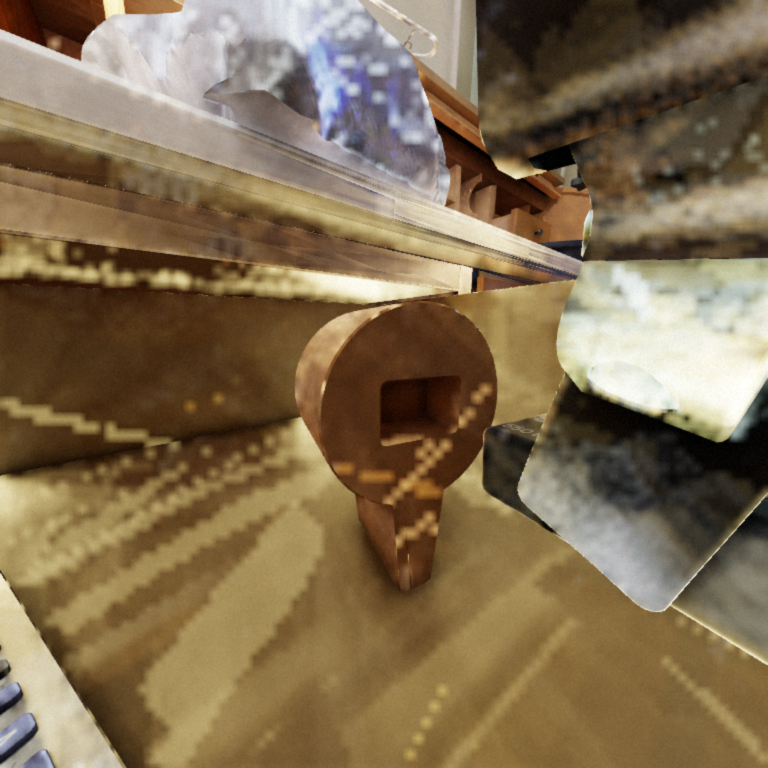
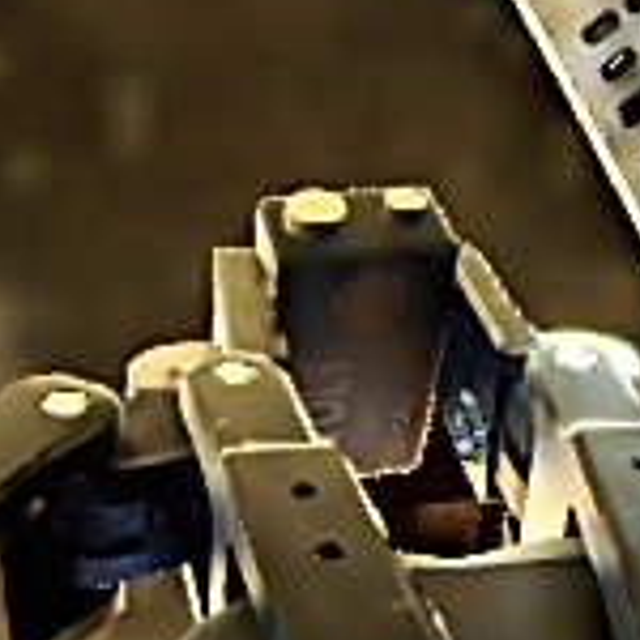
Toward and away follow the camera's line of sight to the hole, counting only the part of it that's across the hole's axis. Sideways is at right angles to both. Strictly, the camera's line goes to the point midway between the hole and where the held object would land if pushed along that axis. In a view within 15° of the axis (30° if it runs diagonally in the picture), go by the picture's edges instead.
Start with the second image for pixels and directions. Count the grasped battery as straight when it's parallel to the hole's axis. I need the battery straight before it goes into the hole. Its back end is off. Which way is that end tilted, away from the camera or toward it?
Toward the camera.

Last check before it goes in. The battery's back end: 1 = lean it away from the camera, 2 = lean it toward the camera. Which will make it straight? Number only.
1

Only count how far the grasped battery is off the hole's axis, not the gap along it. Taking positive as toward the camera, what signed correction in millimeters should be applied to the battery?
+0.7 mm

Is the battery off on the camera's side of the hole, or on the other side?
the other side

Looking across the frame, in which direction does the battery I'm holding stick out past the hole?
To the left.

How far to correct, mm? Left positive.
-18.8 mm
